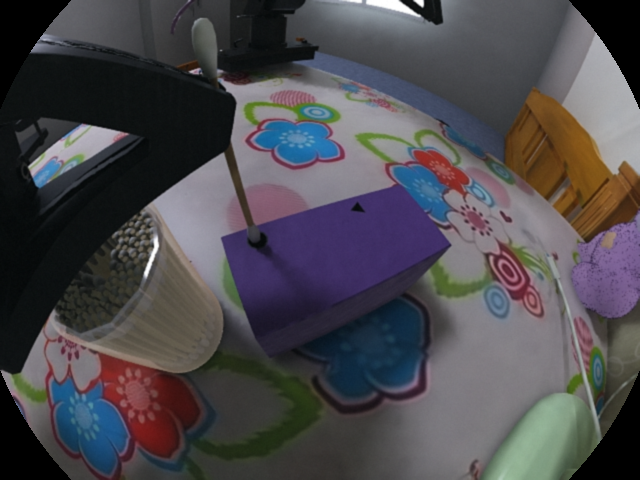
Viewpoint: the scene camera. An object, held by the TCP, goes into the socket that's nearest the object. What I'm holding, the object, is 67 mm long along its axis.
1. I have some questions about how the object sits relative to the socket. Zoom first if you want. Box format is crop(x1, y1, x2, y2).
crop(200, 180, 310, 290)
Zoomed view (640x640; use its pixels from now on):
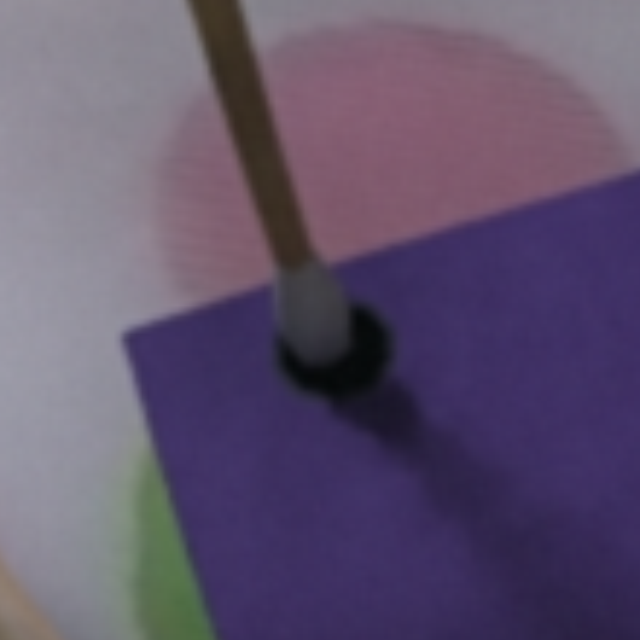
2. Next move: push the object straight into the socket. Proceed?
No. Swing the object's upper end 5° right, pivoting on its leading end. Then guide it straight in.
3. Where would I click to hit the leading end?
[326, 353]
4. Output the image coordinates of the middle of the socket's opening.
[334, 348]
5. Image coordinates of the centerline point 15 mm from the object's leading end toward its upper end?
[271, 191]
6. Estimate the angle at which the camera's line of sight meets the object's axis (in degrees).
35
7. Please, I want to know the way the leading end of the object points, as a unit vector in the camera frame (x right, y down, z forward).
[-0.03, 0.54, 0.84]
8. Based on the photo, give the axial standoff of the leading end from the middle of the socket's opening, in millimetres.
0.5
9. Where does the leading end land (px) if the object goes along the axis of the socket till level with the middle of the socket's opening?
[327, 358]
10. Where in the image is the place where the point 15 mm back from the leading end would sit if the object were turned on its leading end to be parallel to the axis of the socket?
[299, 184]
